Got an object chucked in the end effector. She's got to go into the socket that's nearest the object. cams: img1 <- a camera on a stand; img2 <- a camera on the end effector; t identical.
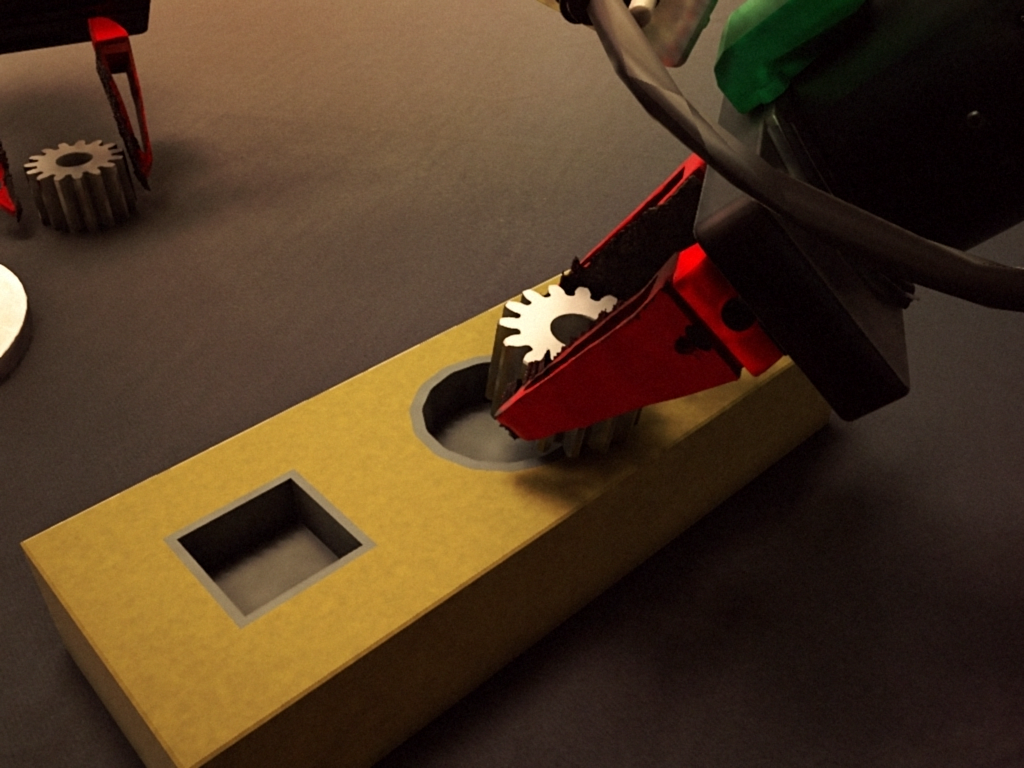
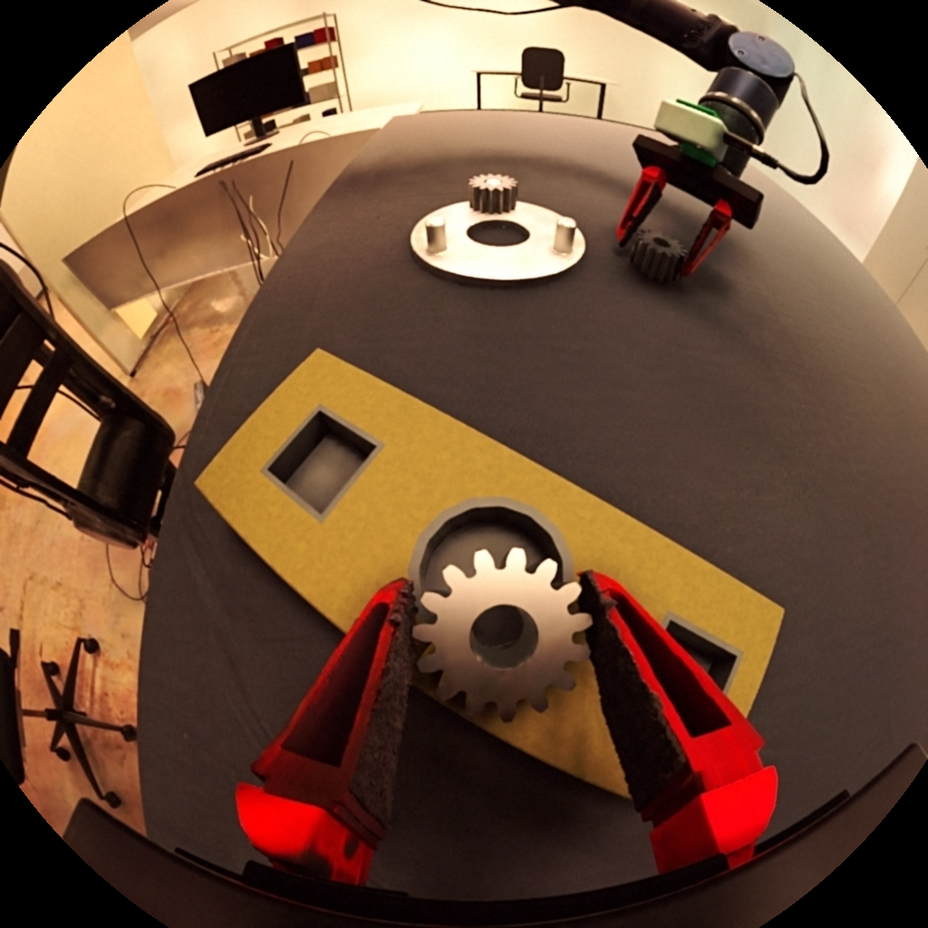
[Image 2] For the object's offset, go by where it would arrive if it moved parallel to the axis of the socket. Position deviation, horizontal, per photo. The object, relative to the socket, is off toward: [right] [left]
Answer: Right
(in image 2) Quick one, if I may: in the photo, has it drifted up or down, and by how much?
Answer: Down, 16 mm
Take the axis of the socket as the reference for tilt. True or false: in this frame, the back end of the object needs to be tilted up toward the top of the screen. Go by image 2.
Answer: True
